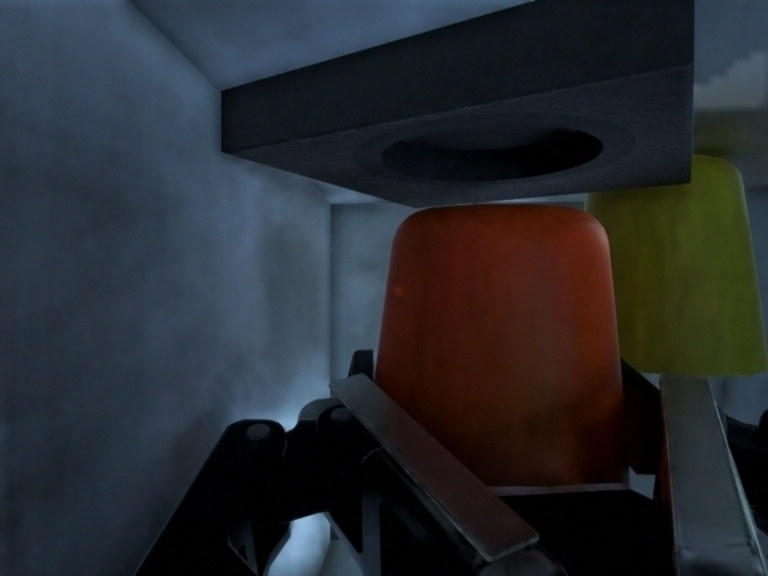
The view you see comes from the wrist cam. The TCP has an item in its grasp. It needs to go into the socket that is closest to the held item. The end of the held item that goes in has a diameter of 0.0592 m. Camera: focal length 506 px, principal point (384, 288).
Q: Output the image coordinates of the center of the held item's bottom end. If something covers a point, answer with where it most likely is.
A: (496, 209)
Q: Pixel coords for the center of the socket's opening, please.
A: (486, 158)
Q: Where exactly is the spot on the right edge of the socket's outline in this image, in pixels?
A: (601, 153)
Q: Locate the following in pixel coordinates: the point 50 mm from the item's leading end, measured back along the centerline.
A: (492, 383)
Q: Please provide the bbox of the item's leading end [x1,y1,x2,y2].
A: [412, 201, 587, 215]
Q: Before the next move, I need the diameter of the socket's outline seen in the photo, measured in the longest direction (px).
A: 225 px
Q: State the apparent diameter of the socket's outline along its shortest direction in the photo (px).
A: 56 px
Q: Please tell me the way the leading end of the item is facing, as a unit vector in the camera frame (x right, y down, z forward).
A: [0.01, -1.00, -0.07]
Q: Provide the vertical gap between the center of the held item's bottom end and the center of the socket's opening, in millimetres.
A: 13.7 mm
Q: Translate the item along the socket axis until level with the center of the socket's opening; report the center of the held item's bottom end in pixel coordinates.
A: (496, 161)
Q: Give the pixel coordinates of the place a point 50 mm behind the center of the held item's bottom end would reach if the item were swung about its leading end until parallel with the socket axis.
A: (496, 385)
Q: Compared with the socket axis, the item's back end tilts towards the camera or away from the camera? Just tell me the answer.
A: away
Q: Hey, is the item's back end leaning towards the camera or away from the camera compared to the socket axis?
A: away
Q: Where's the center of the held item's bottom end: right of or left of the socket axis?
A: right
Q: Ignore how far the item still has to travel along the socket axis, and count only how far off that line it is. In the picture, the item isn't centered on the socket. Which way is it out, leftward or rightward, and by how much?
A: Rightward, 2.8 mm
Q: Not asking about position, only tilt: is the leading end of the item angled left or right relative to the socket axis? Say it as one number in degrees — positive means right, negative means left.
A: +1.2
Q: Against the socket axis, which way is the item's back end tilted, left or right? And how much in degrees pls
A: left, 1.2°
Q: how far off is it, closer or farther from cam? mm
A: farther, 3.6 mm
